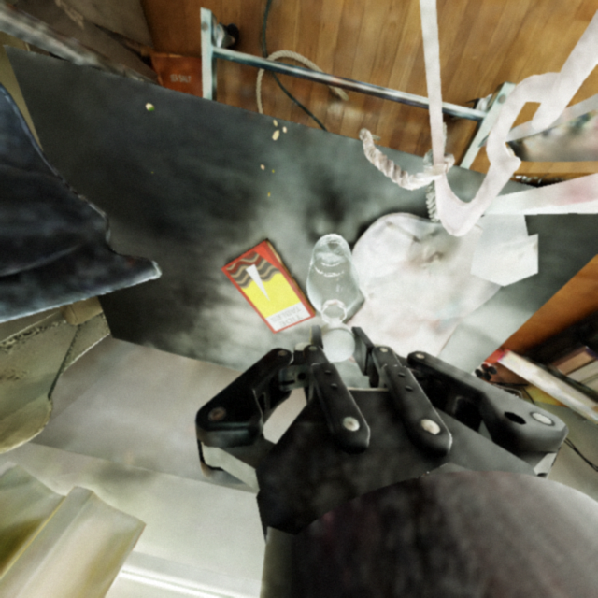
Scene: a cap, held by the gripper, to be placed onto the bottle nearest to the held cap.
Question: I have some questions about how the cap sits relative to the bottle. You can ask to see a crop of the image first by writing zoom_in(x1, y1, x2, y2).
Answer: zoom_in(280, 270, 380, 370)
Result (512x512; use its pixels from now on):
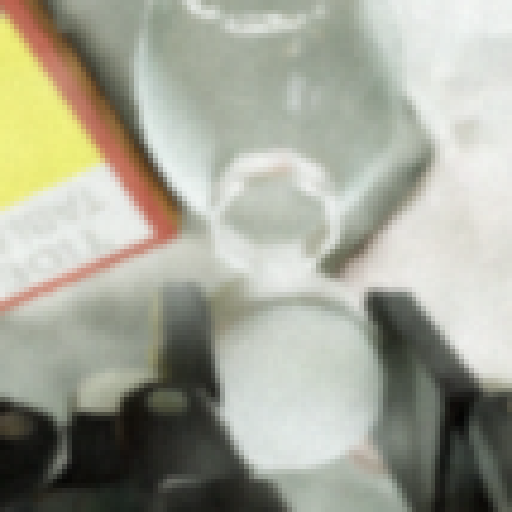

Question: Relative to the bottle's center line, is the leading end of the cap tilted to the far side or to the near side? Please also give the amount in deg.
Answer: 15.0° to the far side

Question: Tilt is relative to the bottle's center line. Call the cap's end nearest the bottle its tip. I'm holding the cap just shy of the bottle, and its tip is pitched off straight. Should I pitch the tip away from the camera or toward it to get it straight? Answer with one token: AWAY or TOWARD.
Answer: TOWARD

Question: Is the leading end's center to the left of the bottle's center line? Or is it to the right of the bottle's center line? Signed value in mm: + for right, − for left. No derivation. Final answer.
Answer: 0.2

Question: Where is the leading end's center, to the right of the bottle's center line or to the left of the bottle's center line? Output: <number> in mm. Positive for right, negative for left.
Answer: 0.2

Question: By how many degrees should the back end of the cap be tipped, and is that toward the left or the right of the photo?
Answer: 9.3°, toward the left.

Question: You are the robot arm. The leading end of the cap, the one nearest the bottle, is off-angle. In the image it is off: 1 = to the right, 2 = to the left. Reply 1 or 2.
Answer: 2
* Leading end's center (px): (278, 350)
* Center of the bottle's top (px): (273, 227)
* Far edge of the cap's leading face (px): (284, 432)
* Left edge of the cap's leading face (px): (185, 356)
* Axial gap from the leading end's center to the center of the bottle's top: 33.3 mm
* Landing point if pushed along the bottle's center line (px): (274, 229)
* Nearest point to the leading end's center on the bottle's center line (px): (276, 348)
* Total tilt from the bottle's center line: 17.6°
